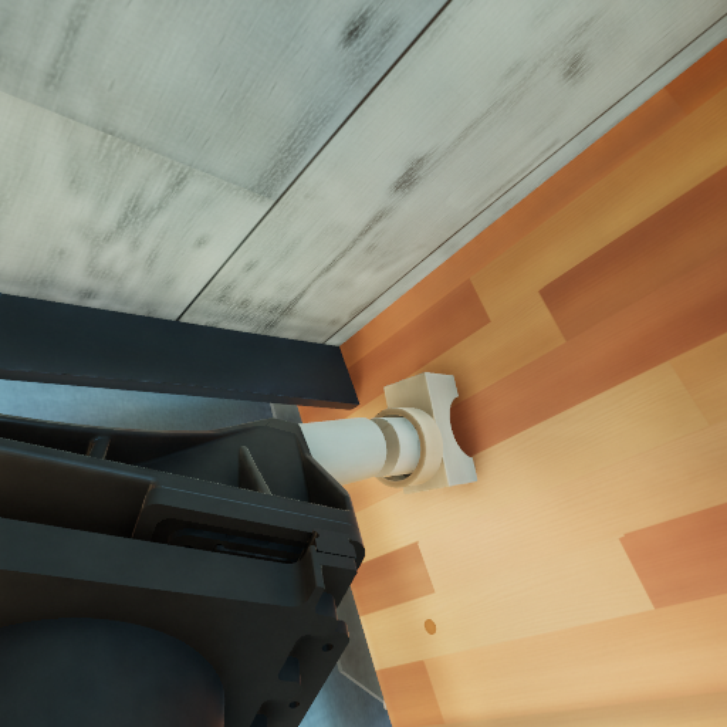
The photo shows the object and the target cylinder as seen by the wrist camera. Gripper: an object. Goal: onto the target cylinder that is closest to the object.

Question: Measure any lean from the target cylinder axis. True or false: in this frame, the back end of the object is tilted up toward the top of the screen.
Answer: False
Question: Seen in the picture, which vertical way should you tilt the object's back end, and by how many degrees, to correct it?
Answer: Up, 4°
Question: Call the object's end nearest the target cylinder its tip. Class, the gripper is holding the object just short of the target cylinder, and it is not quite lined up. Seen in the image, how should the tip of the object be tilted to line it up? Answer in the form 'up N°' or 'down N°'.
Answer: down 4°
